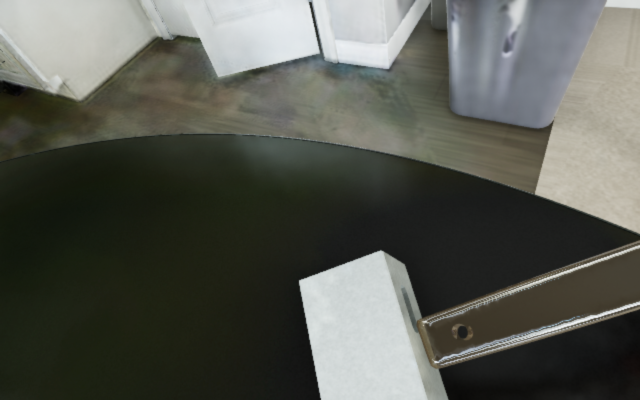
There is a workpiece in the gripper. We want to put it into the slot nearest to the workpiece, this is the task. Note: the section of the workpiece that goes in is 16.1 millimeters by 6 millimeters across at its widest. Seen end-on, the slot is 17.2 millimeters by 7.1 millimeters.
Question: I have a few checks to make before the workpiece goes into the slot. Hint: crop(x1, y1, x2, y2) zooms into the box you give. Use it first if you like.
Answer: crop(340, 140, 600, 400)
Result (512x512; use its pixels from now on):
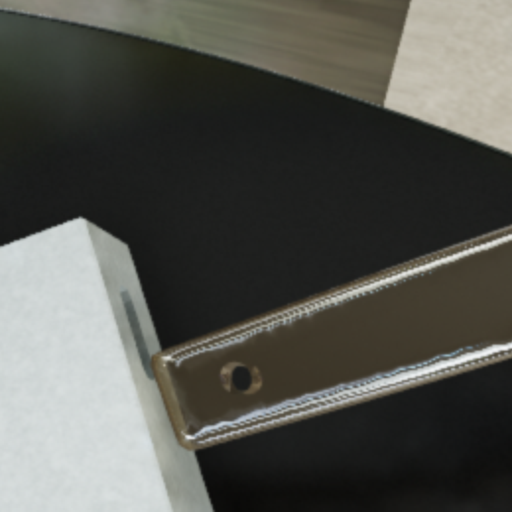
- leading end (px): (165, 403)
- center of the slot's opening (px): (136, 331)
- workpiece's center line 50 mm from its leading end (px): (487, 295)
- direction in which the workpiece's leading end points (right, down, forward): [-0.78, 0.46, 0.43]
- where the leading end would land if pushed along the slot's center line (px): (154, 406)
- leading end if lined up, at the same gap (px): (146, 328)

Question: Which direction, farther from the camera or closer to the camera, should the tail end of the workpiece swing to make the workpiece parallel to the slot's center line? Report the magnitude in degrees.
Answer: farther, 7.2 degrees

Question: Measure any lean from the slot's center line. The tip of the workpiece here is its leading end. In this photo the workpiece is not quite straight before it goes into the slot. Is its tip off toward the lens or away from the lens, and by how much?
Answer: Away from the lens, 7.2°

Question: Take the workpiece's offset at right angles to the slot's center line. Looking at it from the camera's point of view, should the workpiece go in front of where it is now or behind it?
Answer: behind

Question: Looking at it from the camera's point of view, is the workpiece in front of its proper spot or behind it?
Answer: front

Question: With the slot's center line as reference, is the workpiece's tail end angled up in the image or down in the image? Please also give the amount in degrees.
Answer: up, 3.5 degrees
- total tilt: 8.0 degrees
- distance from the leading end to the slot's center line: 13 mm
